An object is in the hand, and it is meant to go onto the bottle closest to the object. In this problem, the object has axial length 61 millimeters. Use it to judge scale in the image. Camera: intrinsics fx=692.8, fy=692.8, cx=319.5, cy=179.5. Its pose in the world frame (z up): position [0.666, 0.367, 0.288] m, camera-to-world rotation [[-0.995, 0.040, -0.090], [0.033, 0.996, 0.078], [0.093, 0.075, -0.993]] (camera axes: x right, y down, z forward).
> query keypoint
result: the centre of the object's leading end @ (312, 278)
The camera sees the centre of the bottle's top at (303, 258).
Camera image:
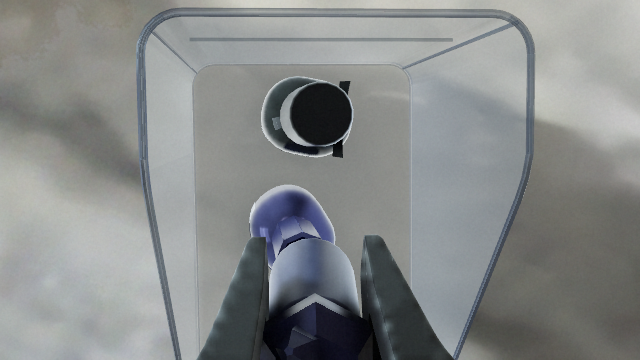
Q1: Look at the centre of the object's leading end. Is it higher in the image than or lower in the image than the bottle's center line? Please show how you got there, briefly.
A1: Leading end at (312, 278), bottle at (303, 258)
Gap along the axis ≈ 35.0 mm
Pushed straight on, it lands at (302, 252)
Its miss has a component of 6.0 px toward the top of the picture
Scale that way ≈ 3.33 px/mm
Offset = 6.0 / 3.33 = 1.8 mm
Final answer: Higher
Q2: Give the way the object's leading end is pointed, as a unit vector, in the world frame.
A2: [-0.07, -0.09, -0.99]
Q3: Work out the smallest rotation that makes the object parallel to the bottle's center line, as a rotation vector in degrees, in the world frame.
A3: [5, -4, 0]
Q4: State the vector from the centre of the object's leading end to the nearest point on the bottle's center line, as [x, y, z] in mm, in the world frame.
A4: [-0.1, 1.8, 0.0]
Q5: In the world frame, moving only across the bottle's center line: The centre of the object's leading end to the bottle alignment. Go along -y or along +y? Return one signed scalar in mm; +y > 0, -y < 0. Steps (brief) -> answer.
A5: Move right ≈ 0.2 mm, along [-1.00, 0.03, 0.00]
Move toward the bottom of the picture ≈ 1.8 mm, along [0.03, 1.00, 0.00]
y: 0.2 × 0.03 + 1.8 × 1.0 = 1.8 mm
Final answer: 1.8
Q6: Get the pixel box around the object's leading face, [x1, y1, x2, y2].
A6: [270, 237, 353, 317]
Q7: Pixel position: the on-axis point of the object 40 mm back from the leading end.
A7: (315, 343)
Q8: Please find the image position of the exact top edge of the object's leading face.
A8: (312, 237)
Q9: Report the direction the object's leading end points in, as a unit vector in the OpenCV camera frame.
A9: [-0.03, -0.17, 0.99]
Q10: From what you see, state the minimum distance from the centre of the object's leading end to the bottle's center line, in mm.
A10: 1.8 mm
